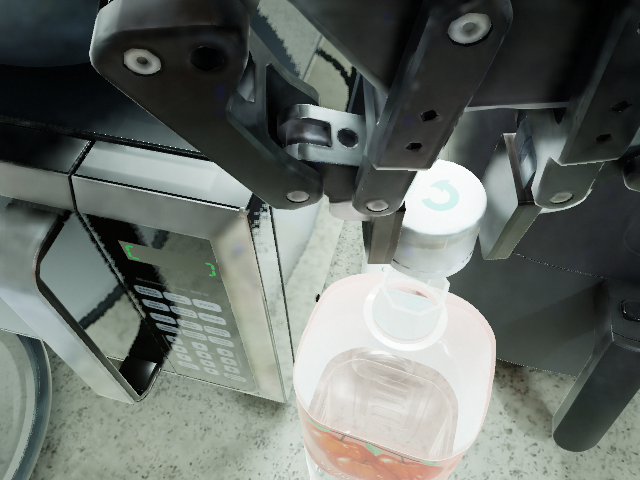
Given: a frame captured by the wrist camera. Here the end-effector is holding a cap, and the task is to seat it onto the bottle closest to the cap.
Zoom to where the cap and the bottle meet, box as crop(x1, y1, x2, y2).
crop(360, 160, 540, 340)
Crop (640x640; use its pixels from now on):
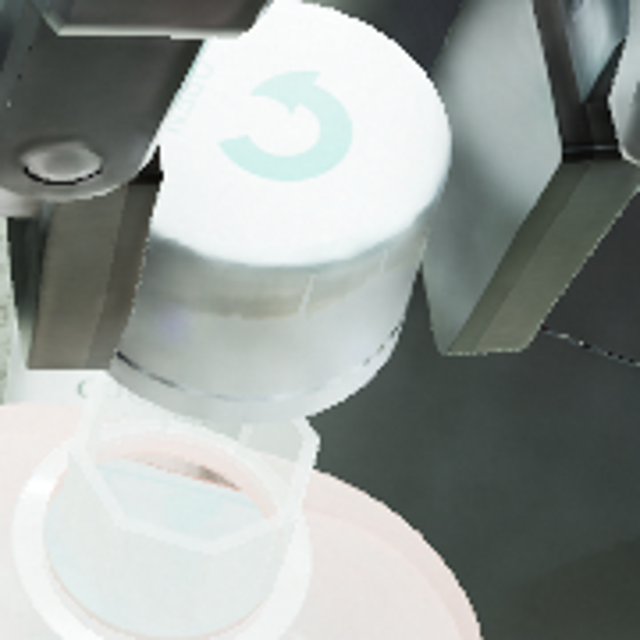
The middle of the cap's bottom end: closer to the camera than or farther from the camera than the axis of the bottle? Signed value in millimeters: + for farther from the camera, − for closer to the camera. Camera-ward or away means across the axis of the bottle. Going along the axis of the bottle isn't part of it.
2
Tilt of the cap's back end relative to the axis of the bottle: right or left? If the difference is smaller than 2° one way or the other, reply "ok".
ok
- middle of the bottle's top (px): [195, 444]
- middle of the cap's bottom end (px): [229, 284]
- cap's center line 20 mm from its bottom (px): [259, 144]
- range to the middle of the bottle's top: 19.8 cm
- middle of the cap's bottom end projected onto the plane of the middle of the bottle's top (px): [194, 430]
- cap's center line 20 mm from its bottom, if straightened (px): [263, 142]
